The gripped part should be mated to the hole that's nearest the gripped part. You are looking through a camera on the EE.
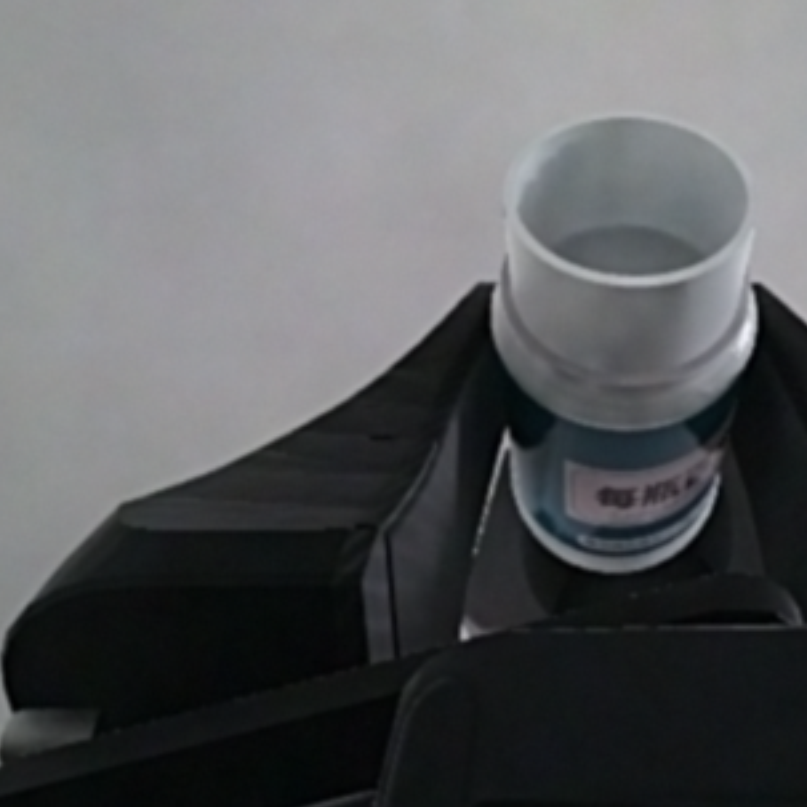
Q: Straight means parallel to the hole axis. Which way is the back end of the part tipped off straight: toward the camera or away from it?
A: The back end is tipped toward the camera.
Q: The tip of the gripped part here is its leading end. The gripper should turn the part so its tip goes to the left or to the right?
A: So the tip goes to the right.
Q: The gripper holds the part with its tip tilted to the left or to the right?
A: The tip is tilted to the left.
